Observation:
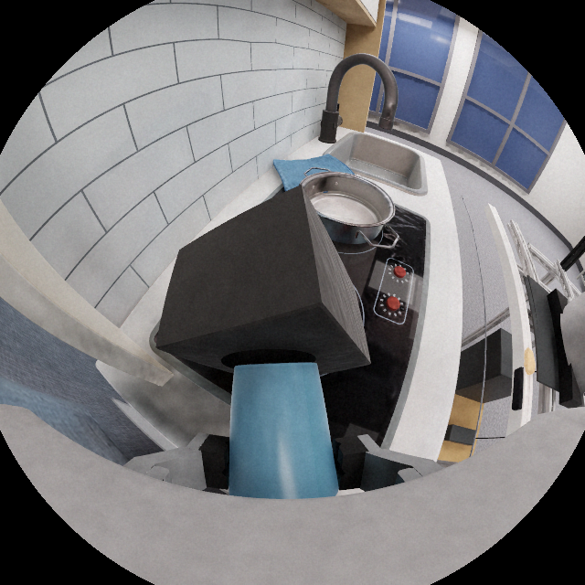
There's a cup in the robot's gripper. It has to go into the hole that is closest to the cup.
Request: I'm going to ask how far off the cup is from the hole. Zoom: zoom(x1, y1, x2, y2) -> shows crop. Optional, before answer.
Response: zoom(150, 290, 420, 560)
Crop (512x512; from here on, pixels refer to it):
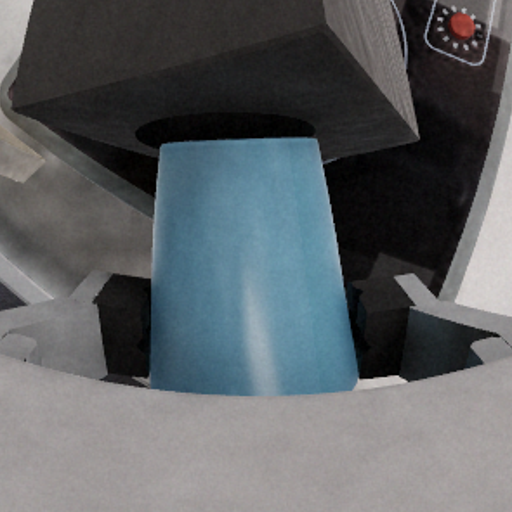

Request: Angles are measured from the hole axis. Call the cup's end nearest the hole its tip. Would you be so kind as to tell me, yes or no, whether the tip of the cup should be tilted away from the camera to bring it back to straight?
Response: Yes

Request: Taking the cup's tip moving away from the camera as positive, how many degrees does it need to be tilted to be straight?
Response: 10°

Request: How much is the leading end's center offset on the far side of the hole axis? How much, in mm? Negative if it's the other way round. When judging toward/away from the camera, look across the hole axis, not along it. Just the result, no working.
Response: -9

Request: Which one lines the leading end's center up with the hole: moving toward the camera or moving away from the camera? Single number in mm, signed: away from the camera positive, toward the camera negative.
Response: 9
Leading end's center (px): (239, 144)
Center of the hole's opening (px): (225, 138)
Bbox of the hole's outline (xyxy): [134, 112, 314, 156]
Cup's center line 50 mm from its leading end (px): (253, 369)
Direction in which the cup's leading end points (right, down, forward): [-0.06, -0.93, 0.37]
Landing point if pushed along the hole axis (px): (238, 128)
